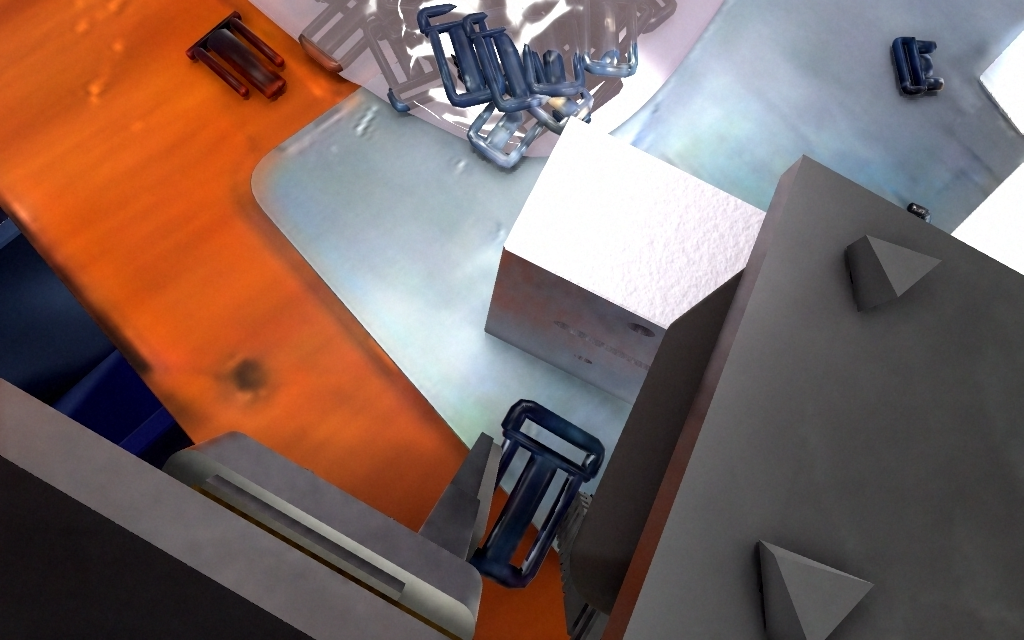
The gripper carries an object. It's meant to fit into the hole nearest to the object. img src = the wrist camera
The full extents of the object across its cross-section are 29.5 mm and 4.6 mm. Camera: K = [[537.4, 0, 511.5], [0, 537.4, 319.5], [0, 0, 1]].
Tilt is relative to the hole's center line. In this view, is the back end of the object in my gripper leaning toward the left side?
Yes
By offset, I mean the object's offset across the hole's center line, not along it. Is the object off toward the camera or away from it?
away
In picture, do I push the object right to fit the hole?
Yes
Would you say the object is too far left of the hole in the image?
Yes
